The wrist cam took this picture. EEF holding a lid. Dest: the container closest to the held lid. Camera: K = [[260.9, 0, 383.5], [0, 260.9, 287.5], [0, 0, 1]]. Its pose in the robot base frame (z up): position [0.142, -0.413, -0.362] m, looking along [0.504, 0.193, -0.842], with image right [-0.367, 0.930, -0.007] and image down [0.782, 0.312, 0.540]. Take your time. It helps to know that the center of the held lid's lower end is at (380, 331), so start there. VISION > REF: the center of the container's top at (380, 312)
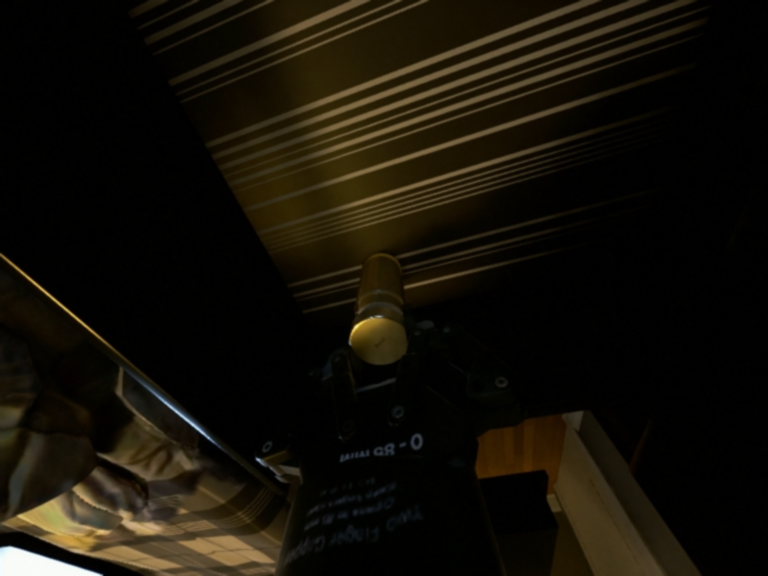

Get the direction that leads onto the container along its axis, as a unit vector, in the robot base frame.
[0.00, 0.00, -1.00]
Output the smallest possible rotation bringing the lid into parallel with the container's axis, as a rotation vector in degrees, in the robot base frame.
[-2, 5, 0]
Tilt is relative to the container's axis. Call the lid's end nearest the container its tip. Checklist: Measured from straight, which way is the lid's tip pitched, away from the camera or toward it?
The tip is pitched 5° away from the camera.
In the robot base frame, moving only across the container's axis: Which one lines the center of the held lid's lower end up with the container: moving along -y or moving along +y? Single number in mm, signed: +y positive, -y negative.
+0.1
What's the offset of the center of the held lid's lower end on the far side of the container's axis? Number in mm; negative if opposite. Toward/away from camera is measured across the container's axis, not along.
-0.5
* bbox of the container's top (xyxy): [355, 291, 405, 331]
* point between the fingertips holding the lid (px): (382, 320)
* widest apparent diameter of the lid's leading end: 59 px
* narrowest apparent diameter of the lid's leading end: 47 px
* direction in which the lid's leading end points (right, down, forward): [0.00, -0.47, 0.88]
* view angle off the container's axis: 38°
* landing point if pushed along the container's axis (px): (380, 312)
